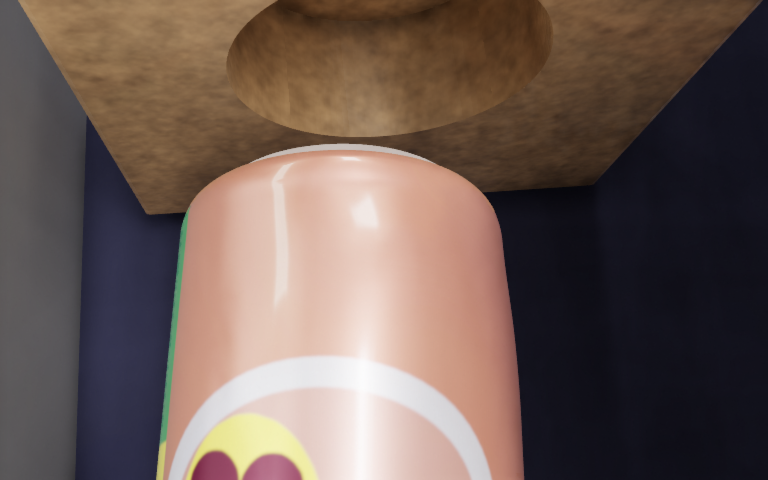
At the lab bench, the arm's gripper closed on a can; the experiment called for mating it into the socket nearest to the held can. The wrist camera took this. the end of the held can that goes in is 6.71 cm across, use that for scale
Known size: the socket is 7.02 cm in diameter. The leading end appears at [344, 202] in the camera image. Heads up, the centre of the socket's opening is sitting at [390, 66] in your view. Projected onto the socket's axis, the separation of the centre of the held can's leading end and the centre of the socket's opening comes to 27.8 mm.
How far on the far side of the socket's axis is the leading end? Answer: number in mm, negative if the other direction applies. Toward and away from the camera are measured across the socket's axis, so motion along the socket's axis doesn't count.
6.1
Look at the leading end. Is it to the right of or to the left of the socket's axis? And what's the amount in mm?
left, 12.9 mm
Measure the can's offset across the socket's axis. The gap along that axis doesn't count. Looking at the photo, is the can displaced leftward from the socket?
Yes
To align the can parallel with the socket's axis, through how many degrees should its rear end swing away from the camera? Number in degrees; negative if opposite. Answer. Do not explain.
6
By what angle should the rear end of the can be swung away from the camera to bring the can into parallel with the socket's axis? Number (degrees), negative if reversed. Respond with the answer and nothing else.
6
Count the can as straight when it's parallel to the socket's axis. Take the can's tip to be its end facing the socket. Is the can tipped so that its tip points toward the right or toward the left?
Its tip points toward the right.
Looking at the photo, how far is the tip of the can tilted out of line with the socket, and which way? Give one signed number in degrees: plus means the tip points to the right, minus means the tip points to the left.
5°
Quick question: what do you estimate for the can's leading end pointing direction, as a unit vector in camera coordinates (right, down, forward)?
[-0.01, -0.92, 0.39]
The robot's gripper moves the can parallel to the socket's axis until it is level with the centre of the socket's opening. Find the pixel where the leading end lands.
[333, 86]
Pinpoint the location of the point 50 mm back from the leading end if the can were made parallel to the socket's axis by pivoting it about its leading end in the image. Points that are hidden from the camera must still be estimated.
[367, 443]
